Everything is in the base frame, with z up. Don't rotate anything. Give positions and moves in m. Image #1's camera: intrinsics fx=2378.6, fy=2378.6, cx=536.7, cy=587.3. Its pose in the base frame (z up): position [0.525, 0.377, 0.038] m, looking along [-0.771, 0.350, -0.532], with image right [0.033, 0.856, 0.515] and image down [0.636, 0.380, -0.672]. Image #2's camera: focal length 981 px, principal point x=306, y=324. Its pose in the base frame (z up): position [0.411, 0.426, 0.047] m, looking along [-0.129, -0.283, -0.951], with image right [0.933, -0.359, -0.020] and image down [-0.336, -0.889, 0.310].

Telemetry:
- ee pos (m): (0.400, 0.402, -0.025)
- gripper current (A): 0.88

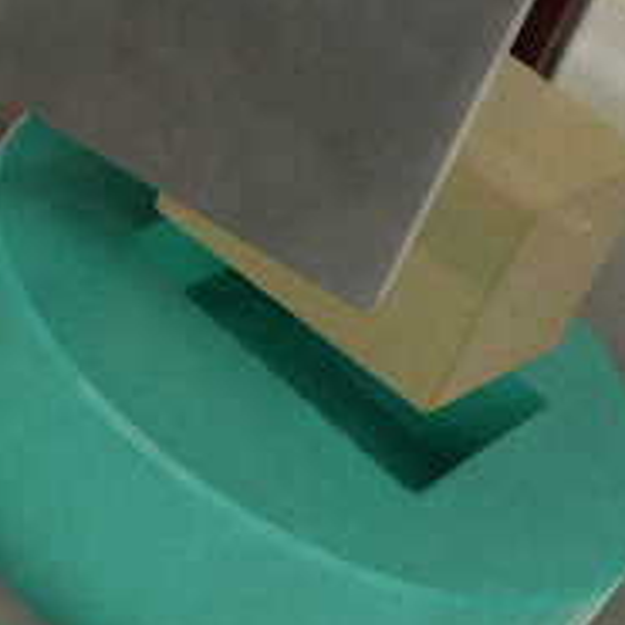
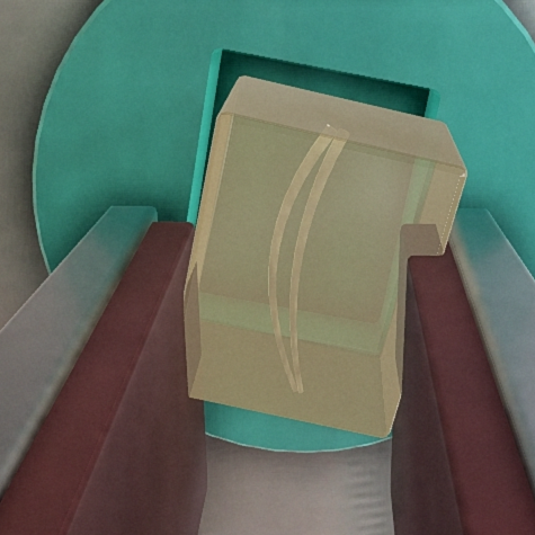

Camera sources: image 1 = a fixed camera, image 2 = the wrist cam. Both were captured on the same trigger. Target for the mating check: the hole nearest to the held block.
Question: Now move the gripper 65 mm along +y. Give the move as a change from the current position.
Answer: (0.000, 0.065, 0.000)
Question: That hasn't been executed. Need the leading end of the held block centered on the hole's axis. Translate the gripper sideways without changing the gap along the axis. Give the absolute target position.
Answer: (0.399, 0.403, -0.025)
